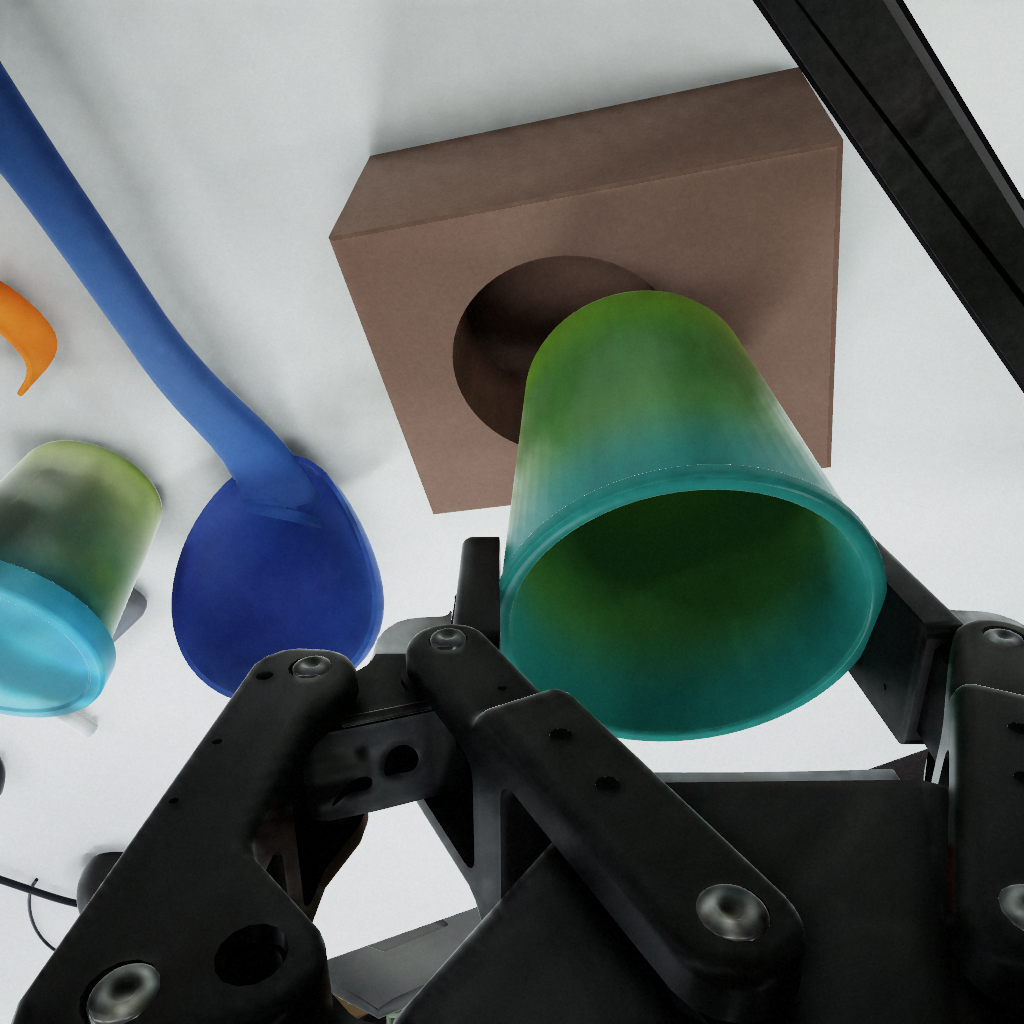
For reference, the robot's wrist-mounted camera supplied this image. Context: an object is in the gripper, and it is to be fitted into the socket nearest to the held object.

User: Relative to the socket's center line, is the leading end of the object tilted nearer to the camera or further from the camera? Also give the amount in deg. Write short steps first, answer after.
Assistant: If it were straight, the object would be seen about 34° from end-on
It's seen about 33° from end-on
Its back end leans 34 - 33 = 1° nearer to the camera, so its leading end points further from the camera
=> 1° further
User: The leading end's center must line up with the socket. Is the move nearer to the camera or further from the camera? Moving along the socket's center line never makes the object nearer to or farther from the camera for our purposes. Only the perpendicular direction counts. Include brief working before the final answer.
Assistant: Leading end at (634, 387), socket at (567, 363)
Gap along the axis ≈ 12.5 mm
Pushed straight in, it lands at (632, 359)
Its miss has a component of 2.5 px nearer to the camera
Scale that way ≈ 3.41 px/mm
Offset = 2.5 / 3.41 = 0.7 mm
=> Further
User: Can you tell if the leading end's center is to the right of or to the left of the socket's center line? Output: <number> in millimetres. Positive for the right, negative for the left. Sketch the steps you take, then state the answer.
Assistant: Leading end at (634, 387), socket at (567, 363)
Gap along the axis ≈ 12.5 mm
Pushed straight in, it lands at (632, 359)
Its miss has a component of 65.3 px to the right
Scale that way ≈ 4.01 px/mm
Offset = 65.3 / 4.01 = 16.3 mm
=> +16.3
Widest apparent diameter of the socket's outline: 231 px
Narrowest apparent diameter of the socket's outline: 198 px
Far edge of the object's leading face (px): (633, 472)
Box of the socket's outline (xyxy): [452, 255, 683, 453]
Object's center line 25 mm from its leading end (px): (647, 450)
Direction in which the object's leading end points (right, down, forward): [-0.01, -0.65, 0.76]
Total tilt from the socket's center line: 5°
